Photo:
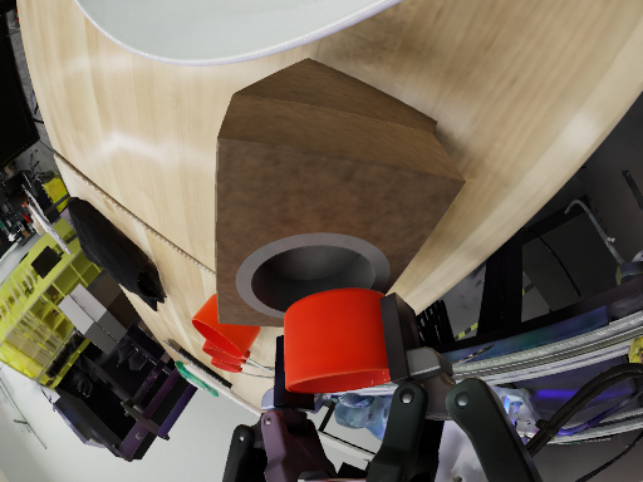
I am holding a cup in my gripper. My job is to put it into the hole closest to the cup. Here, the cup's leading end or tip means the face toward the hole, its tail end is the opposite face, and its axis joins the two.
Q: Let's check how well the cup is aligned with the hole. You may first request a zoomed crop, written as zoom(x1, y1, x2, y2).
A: zoom(200, 170, 440, 410)
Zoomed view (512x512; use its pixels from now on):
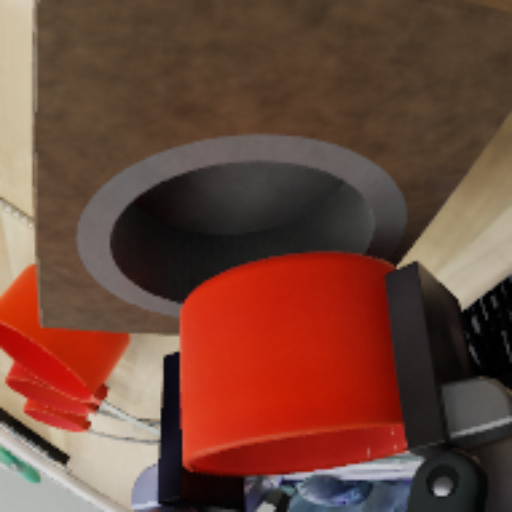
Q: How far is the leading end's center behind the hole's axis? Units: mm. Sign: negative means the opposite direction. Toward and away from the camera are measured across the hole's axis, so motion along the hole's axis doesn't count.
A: 17.2
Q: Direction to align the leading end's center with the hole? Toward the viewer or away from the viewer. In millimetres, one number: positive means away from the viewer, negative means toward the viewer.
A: -17.2
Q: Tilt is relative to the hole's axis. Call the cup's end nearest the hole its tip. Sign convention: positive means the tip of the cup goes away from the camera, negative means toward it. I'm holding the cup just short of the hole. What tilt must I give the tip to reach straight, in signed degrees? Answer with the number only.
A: 5
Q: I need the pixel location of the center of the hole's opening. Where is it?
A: [243, 246]
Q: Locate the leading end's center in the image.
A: [293, 299]
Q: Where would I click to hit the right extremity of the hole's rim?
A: [375, 229]
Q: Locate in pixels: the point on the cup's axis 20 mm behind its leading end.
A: [305, 385]
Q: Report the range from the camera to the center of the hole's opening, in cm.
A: 13.4 cm
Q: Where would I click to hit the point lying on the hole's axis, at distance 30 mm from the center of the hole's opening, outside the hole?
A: [257, 385]
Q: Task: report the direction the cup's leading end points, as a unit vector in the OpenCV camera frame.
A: [-0.10, -0.81, 0.58]
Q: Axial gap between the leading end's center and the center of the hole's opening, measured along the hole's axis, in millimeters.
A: 4.4 mm
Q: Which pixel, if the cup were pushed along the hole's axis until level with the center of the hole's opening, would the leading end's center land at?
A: [291, 282]
